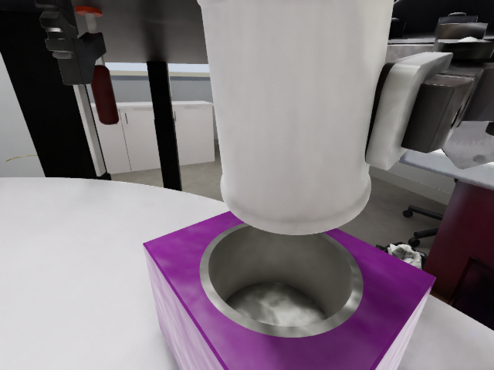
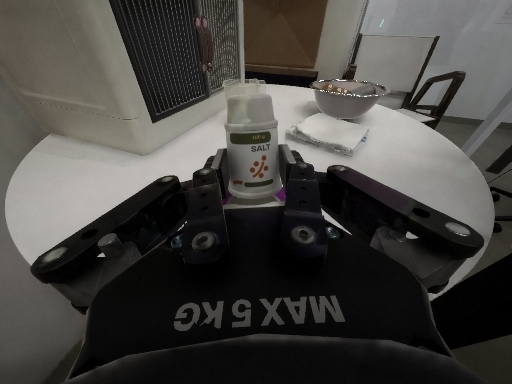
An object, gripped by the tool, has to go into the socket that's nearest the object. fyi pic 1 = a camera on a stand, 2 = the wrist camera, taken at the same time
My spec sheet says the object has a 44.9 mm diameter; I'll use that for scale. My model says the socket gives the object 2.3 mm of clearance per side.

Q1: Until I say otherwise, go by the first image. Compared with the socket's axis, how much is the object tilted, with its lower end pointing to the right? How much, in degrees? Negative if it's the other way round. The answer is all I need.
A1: 5
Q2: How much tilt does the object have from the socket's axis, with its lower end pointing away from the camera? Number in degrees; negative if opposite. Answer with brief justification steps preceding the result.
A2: If it were straight, the object would be seen about 67° from end-on
It's seen about 53° from end-on
Its top leans 67 - 53 = 14° nearer to the camera, so its lower end points further from the camera
Final answer: 14
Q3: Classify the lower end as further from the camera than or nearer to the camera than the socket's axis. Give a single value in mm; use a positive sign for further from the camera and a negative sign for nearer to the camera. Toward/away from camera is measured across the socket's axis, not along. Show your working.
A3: The first image: lower end at (291, 183), socket at (278, 260)
The second image: lower end at (255, 186), socket at (254, 207)
Let g be the gap along the axis, d the offset away from the first image's camera, and s the offset to the right in the first image
s ≈ 2.3 mm
In the first image it looks 24.0 mm out along the axis: 0.76 g + 0.65 d - 0.01 s = 24.0
In the second image it looks 16.8 mm out along the axis: 0.69 g - 0.58 d - 0.43 s = 16.8
Solving: g = 28.7 mm, d = 3.4 mm
Final answer: 3.4
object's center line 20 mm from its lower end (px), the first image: (290, 125)
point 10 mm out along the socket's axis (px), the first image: (280, 237)
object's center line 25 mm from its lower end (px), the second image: (253, 157)
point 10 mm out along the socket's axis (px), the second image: (254, 199)
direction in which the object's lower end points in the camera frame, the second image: [0.05, 0.89, 0.44]
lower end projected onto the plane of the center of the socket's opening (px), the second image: (254, 210)
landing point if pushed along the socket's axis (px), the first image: (285, 255)
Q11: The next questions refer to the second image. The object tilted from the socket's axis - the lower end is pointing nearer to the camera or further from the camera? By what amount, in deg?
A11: 15° nearer
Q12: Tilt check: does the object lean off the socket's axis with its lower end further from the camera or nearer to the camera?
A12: nearer
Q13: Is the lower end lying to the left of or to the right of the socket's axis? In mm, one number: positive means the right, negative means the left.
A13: 0.3
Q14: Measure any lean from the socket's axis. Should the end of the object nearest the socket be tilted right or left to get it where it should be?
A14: left
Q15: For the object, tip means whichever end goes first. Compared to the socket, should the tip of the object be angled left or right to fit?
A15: Left.
